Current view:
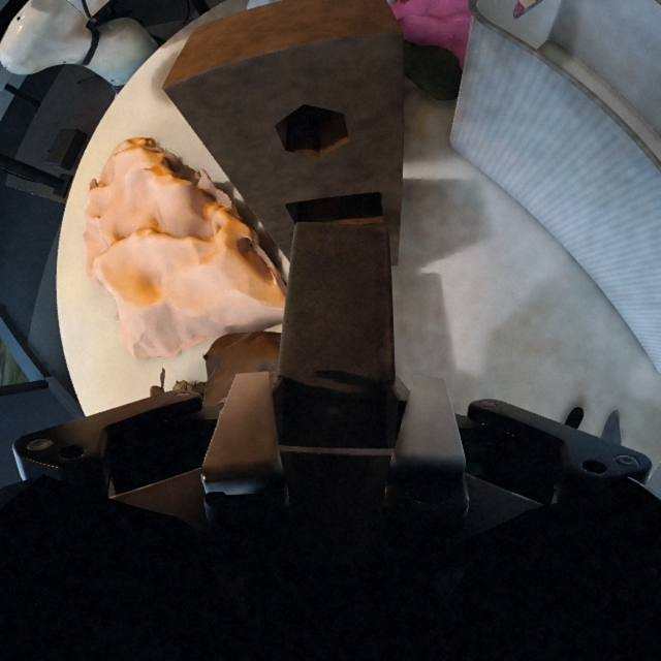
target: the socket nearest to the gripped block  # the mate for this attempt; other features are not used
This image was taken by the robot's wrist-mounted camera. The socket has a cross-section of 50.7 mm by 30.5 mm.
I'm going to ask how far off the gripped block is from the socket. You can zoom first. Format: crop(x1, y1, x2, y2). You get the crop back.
crop(130, 40, 540, 450)
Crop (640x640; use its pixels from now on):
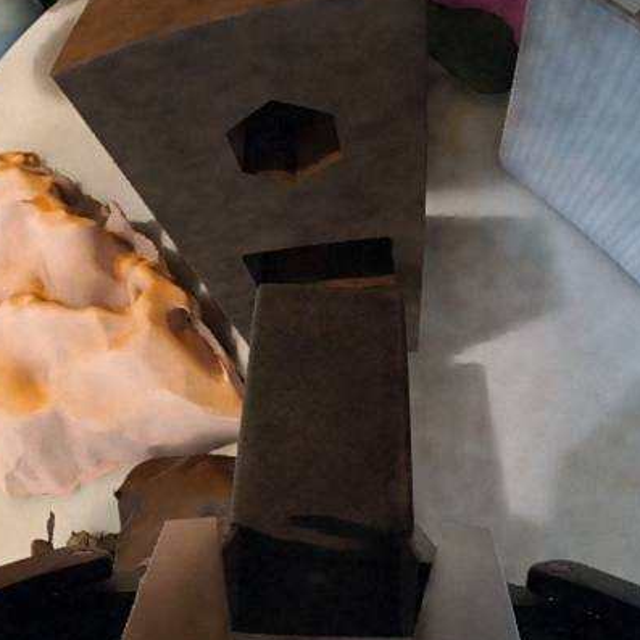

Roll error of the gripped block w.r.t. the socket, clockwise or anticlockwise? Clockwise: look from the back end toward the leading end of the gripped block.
Clockwise

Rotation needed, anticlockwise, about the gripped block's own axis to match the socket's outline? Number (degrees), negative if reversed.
10

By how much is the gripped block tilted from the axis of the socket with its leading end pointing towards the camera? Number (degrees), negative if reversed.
-9

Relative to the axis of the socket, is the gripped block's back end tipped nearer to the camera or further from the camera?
Nearer

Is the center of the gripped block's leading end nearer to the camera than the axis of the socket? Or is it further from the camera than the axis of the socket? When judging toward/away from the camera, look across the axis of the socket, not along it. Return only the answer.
Further

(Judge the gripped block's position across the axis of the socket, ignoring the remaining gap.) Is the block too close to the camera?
No.

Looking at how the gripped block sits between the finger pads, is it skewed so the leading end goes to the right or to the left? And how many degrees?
Right, 1°

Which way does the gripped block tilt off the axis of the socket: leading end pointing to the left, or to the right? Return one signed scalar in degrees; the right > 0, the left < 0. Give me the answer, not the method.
4

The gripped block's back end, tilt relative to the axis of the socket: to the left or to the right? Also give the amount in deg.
Left, 4°
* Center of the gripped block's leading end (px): (329, 308)
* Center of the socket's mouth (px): (322, 268)
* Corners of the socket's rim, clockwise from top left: (240, 255), (393, 236), (395, 283), (263, 298)
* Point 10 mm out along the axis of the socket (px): (323, 293)

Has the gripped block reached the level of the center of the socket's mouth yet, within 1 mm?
No
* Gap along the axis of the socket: 11.7 mm
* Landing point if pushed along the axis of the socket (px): (328, 280)
